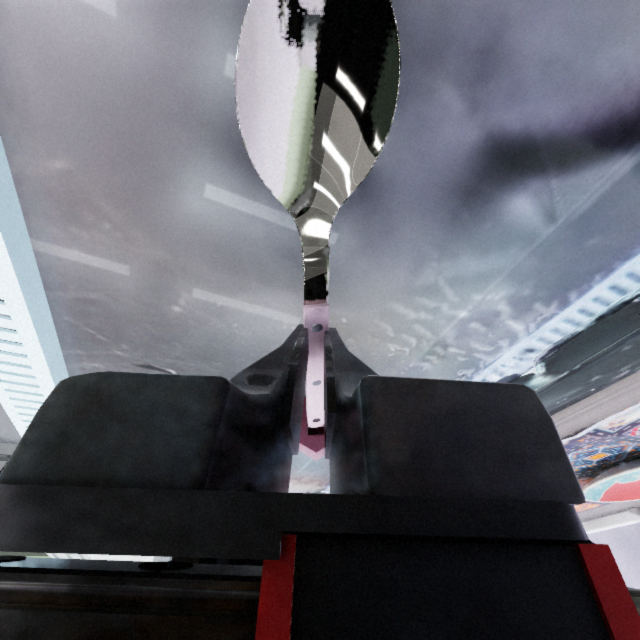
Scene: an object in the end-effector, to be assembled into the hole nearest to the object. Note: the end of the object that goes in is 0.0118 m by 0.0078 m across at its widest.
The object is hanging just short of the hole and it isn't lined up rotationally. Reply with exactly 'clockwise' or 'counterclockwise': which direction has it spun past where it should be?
counterclockwise
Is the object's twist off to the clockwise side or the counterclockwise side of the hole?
counterclockwise
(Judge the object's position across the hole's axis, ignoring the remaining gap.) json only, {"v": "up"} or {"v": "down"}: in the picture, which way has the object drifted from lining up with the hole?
{"v": "up"}
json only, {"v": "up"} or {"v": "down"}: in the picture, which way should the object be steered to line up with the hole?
{"v": "down"}
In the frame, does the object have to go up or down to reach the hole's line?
It has to go down in the frame.
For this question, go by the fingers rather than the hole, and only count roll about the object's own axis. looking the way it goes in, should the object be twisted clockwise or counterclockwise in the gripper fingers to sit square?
clockwise
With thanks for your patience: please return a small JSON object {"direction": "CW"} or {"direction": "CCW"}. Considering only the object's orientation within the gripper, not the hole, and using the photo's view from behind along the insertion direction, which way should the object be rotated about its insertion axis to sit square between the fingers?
{"direction": "CW"}
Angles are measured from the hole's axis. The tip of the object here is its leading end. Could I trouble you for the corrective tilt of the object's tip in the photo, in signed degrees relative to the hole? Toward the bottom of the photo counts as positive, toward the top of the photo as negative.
-12°
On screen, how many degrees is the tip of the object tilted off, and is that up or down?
12°, down
